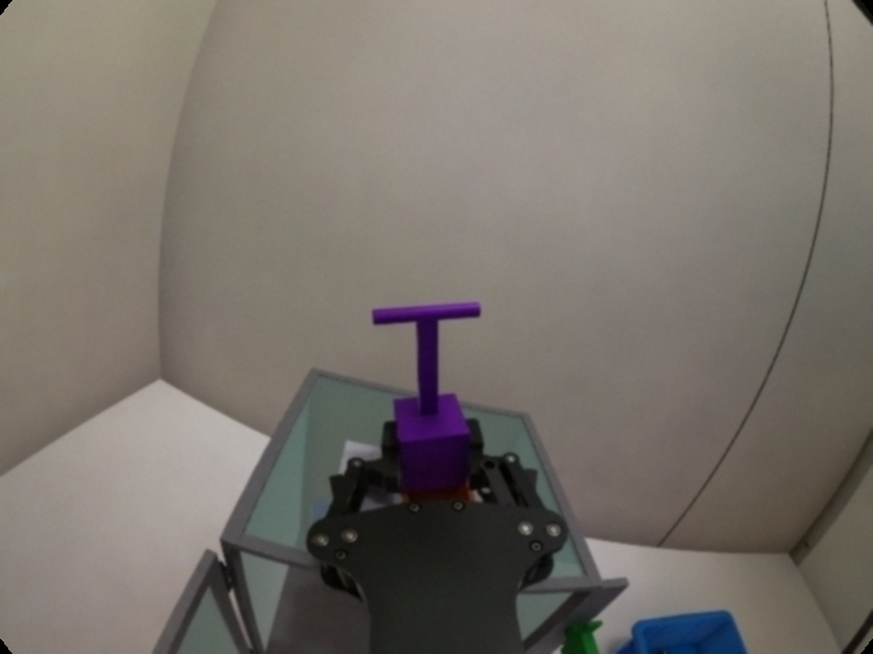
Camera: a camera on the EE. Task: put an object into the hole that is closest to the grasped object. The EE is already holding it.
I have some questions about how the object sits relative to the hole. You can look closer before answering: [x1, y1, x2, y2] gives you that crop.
[290, 310, 580, 600]
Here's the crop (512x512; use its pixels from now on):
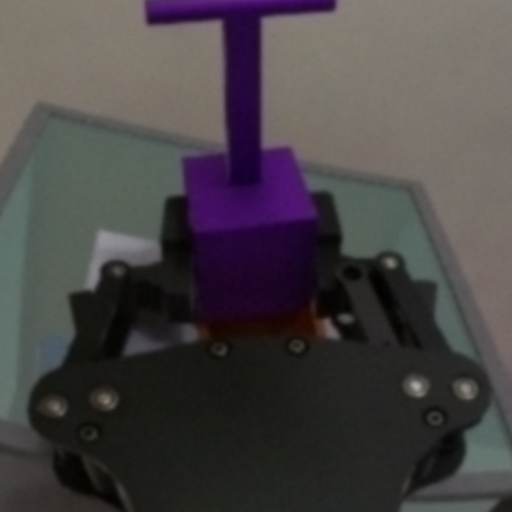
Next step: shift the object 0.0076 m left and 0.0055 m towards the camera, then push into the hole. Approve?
Not yet. That move goes the wrong way. Swing the object's top 13° right and 9° away from the camera, pivoting on its leading end. Turn it 8° clockwise, as seen from its top. Move the object 0.0076 m right and 0.0055 m towards the camera. Then push it straight in.
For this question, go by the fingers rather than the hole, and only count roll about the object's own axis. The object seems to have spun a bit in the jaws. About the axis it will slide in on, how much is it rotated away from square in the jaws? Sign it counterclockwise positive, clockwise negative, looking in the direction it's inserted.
7°
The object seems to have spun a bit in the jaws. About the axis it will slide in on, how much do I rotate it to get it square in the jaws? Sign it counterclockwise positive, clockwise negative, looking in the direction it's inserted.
-7°
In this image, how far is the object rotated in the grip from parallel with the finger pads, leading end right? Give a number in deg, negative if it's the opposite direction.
0
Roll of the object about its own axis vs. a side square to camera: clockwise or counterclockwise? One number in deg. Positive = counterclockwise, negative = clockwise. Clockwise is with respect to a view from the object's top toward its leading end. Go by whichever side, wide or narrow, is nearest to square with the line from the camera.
9
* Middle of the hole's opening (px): (262, 314)
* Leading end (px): (247, 277)
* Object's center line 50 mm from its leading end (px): (245, 133)
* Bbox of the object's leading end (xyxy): [189, 235, 311, 323]
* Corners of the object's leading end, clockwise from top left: (189, 247), (288, 235), (311, 308), (200, 323)
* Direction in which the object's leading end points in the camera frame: [0.00, 0.90, 0.43]
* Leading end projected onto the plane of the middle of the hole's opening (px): (241, 293)
